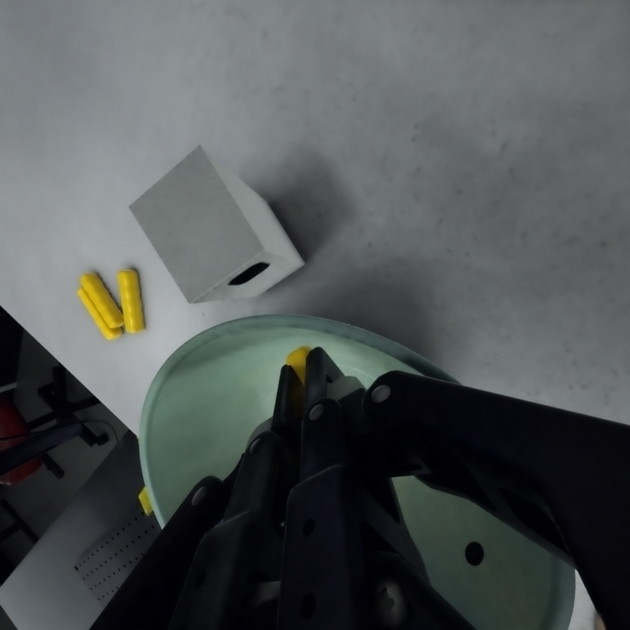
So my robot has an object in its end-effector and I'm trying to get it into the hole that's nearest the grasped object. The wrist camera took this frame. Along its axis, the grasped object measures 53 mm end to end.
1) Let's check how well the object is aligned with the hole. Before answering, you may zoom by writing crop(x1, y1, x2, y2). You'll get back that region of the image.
crop(190, 260, 360, 430)
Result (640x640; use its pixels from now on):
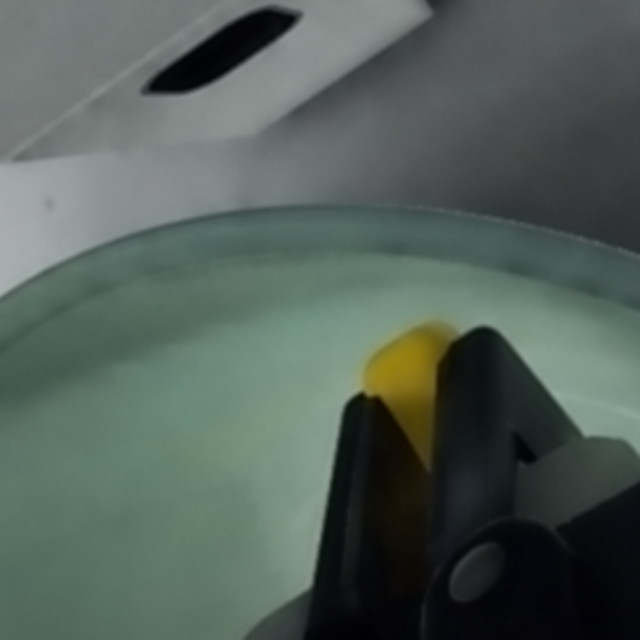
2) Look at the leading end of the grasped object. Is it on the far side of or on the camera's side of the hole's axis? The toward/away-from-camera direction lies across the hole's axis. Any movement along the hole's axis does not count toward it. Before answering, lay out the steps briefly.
Leading end at (397, 337), hole at (225, 52)
Gap along the axis ≈ 39.1 mm
Pushed straight in, it lands at (218, 50)
Its miss has a component of 4.9 px towards the camera
Scale that way ≈ 2.15 px/mm
Offset = 4.9 / 2.15 = 2.3 mm
=> camera's side
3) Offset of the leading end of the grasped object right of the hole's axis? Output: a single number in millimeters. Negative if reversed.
-0.5
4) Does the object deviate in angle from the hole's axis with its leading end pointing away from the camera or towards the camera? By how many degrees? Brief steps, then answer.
Leading end at (397, 337)
10 mm back along its center line: (445, 411)
If it were straight, that would be at (443, 411)
The difference has a component of 1.7 px towards the camera
At about 1.45 px/mm, that's 1.7 / 1.45 = 1.2 mm
Its back end leans asin(1.2 / 10) = 7° that way, so its leading end points away from the camera
=> away, 7°
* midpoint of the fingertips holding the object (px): (472, 425)
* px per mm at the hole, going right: 8.6
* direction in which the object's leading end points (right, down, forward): [-0.56, -0.82, 0.11]
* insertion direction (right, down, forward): [-0.53, -0.85, -0.01]
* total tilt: 7°
